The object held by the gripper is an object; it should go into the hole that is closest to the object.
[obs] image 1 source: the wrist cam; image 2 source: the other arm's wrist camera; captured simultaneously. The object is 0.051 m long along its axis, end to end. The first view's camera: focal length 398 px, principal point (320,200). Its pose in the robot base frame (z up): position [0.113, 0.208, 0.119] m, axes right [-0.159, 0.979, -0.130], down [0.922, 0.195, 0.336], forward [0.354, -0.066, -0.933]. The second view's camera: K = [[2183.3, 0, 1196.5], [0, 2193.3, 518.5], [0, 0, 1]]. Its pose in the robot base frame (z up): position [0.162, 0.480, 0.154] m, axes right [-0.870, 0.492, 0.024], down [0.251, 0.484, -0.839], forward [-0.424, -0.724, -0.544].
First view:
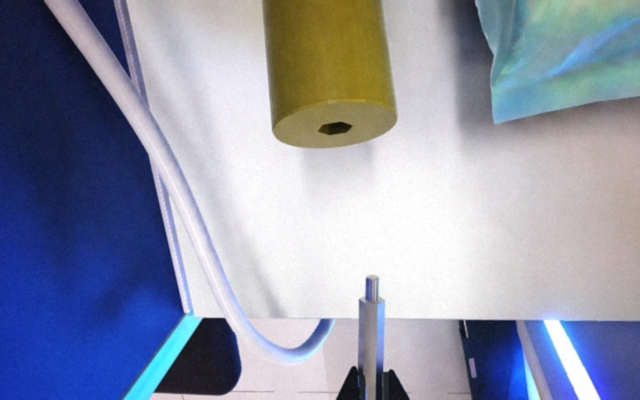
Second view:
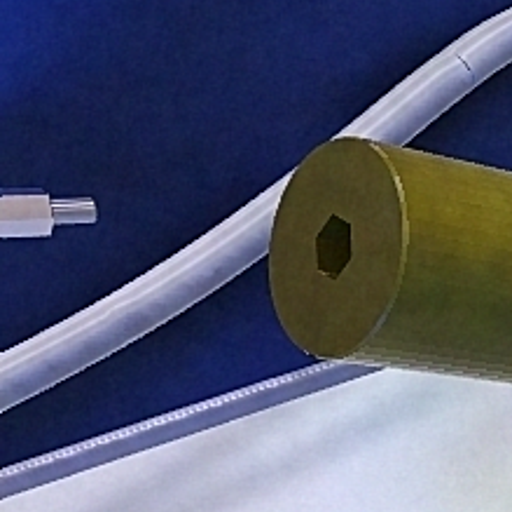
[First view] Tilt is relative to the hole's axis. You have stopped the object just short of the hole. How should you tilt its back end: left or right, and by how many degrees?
Right, 7°

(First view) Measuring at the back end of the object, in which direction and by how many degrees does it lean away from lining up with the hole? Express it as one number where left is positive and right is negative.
+7°

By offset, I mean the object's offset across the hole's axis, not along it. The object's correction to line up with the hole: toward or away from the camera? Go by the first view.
Away

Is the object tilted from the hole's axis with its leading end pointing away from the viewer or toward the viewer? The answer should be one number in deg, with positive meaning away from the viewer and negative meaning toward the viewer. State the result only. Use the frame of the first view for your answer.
-16

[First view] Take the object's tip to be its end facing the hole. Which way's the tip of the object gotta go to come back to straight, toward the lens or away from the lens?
Away

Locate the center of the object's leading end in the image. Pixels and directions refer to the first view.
(372,276)

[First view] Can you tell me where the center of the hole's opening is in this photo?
(335,128)

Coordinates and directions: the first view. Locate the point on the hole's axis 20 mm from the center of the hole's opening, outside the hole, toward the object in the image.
(344,213)

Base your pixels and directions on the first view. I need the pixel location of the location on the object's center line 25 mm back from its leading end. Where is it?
(370,386)

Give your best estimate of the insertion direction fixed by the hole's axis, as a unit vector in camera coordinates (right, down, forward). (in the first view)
[-0.10, -0.98, 0.18]

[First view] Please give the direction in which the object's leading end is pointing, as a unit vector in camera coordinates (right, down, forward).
[0.01, -0.99, -0.11]

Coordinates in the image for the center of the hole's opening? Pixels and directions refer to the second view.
(333,247)

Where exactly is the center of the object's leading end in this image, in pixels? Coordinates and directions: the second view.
(93,209)

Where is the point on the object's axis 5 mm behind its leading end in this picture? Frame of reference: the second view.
(46,211)

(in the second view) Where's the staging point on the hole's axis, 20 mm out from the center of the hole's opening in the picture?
(188,221)

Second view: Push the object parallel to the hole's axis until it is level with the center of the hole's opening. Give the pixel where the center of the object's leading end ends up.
(353,255)

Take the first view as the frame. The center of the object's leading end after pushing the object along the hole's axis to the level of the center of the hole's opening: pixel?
(354,125)

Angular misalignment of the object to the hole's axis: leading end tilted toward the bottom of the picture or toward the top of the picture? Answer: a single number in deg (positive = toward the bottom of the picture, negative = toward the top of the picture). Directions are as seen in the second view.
-13

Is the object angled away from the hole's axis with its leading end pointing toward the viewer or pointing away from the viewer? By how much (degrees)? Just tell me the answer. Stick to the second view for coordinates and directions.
Toward, 12 degrees
